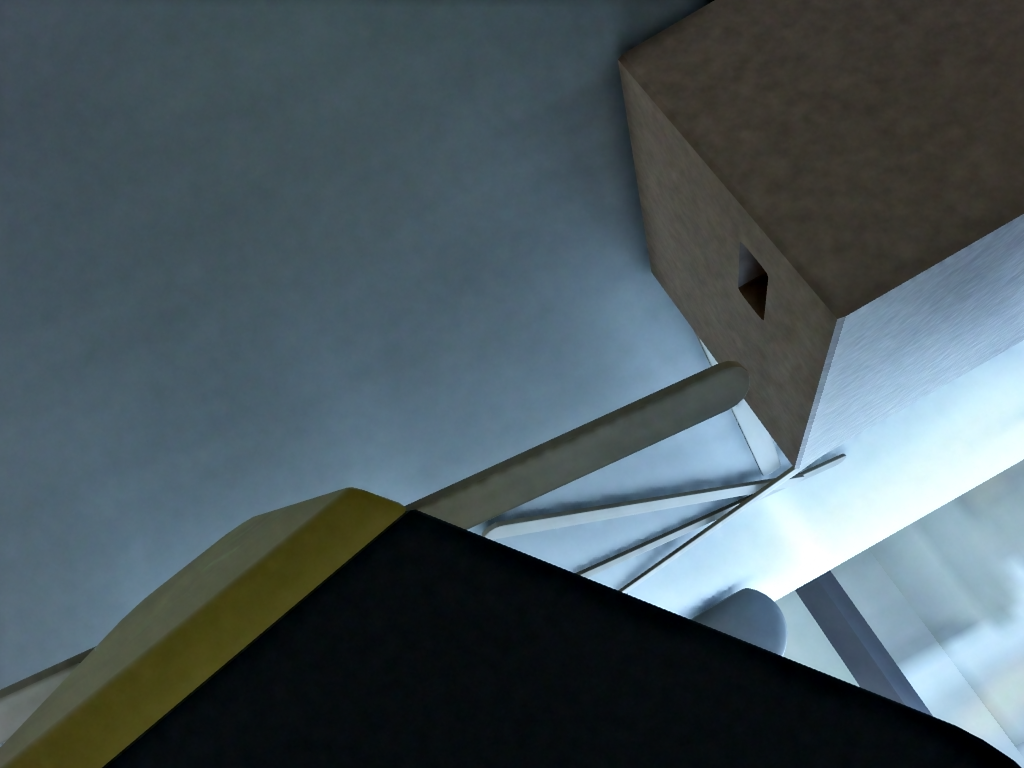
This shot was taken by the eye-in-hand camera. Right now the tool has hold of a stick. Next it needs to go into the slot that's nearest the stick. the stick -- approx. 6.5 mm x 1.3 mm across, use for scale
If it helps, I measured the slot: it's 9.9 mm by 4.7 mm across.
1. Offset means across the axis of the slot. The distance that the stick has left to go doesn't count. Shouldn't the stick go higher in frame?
Yes
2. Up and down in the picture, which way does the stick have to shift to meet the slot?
Up
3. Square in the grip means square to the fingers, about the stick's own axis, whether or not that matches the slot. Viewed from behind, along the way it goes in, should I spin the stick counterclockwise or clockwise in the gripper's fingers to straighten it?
clockwise
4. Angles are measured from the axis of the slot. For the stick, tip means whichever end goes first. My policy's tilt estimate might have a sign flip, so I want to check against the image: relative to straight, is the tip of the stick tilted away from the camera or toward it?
The tip is tilted away from the camera.
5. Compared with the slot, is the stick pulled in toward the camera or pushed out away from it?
Pushed out
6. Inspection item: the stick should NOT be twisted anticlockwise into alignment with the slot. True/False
True
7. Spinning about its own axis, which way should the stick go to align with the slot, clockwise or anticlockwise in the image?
It should go clockwise.
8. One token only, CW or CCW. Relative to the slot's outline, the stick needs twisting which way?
CW
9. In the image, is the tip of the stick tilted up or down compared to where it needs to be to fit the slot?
down
